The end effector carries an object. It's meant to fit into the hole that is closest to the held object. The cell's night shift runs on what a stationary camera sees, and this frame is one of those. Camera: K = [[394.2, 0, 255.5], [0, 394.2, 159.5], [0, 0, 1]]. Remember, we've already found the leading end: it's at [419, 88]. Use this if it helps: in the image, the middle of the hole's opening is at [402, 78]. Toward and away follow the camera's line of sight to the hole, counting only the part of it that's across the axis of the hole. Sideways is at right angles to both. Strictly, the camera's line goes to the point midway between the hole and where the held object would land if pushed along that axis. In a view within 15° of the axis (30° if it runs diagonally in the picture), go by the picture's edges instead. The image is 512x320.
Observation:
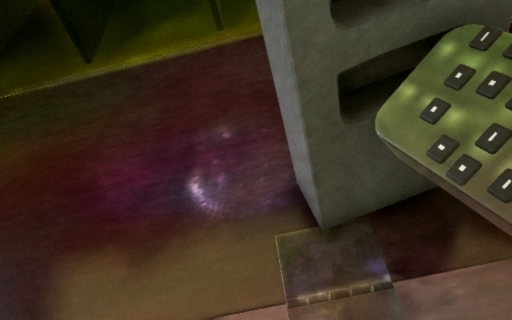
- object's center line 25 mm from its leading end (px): [492, 123]
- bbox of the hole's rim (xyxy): [336, 21, 469, 129]
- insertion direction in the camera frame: [-0.27, -0.63, 0.72]
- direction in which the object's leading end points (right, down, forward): [-0.46, -0.51, 0.73]
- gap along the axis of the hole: 10.0 mm
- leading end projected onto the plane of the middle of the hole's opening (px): [401, 72]
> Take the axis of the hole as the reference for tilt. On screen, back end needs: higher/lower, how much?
Lower, 11.8°
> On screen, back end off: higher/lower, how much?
Higher, 11.8°
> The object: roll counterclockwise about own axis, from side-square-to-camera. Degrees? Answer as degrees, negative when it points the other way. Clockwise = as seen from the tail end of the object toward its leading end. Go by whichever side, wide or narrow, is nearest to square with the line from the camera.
-18.3
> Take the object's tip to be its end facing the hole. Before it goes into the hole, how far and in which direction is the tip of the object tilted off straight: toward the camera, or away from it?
5.5° toward the camera
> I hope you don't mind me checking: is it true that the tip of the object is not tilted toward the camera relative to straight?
No
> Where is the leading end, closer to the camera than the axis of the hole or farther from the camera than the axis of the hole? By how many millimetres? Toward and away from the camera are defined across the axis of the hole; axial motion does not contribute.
closer, 1.9 mm
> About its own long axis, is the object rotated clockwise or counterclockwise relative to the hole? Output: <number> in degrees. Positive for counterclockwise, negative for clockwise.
28.2
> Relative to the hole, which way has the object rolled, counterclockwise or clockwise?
counterclockwise
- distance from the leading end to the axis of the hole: 2.3 mm
